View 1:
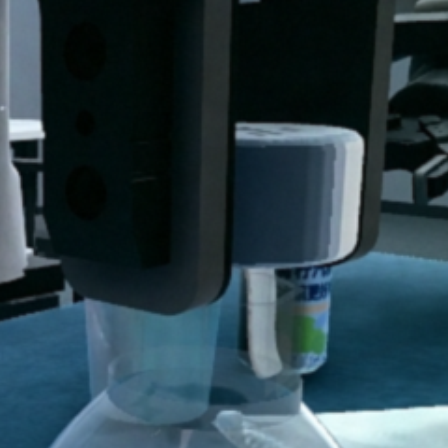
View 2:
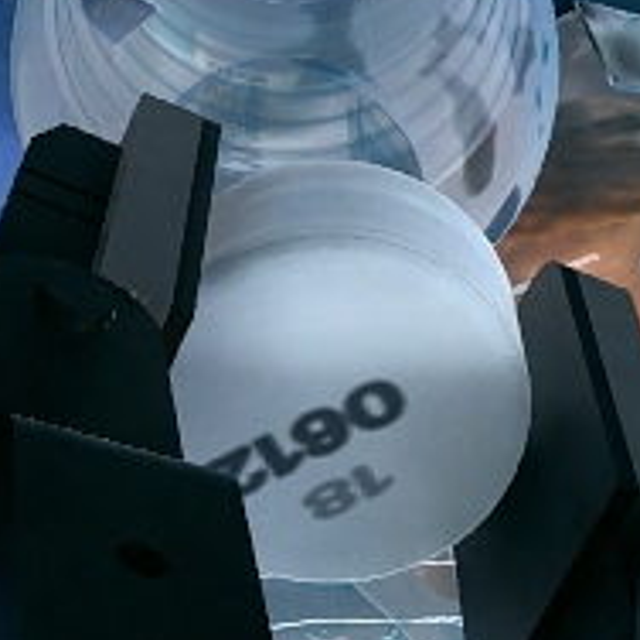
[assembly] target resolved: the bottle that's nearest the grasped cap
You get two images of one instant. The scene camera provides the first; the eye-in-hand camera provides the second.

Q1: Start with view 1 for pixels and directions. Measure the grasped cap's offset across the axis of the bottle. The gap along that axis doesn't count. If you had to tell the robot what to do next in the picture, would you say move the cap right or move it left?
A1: I'd say move it left.
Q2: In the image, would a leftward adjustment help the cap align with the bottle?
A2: Yes
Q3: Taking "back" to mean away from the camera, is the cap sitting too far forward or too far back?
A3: too far back
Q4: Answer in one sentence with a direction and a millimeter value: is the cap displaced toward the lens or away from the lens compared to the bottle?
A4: It is displaced 3.4 mm away from the lens.
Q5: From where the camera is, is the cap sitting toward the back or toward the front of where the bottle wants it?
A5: back
